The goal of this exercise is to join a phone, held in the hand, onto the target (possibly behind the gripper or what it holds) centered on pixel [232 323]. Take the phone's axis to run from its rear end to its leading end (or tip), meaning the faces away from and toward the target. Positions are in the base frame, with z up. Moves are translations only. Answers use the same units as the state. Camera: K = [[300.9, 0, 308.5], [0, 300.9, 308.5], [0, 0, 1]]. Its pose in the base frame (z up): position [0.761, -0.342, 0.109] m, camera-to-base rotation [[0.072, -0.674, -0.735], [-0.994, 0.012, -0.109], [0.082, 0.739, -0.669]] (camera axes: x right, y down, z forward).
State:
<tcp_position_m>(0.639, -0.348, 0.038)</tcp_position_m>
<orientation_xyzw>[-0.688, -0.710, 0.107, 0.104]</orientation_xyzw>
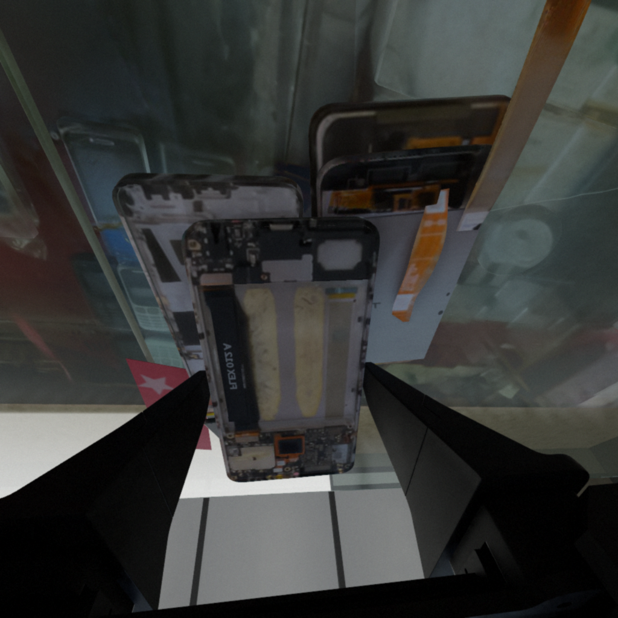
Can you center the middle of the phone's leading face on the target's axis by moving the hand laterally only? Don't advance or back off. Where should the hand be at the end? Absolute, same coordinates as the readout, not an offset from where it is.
(0.637, -0.321, 0.038)
